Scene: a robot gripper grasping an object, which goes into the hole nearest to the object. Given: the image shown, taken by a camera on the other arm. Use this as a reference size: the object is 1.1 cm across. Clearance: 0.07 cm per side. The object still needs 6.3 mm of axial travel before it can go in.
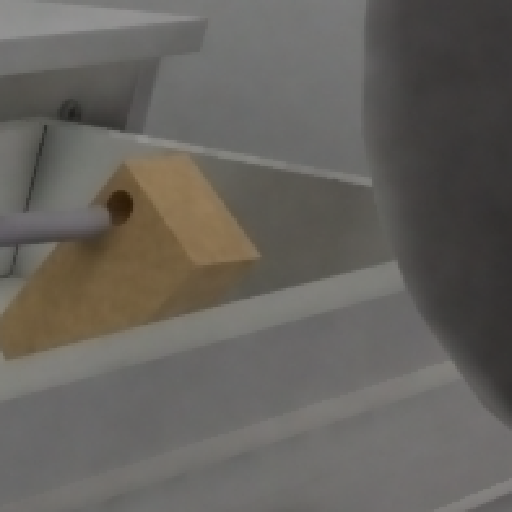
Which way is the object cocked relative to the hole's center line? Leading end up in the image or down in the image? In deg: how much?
Down, 1 degree
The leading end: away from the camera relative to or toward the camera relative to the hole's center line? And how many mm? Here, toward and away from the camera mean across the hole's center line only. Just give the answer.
Away, 1.6 mm
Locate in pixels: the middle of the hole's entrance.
(119, 207)
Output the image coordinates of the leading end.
(101, 221)
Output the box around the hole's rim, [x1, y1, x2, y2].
[105, 189, 133, 225]
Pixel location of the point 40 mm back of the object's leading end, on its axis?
(12, 230)
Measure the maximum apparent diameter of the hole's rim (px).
36 px
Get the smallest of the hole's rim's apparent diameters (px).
26 px
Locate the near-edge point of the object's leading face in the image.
(113, 220)
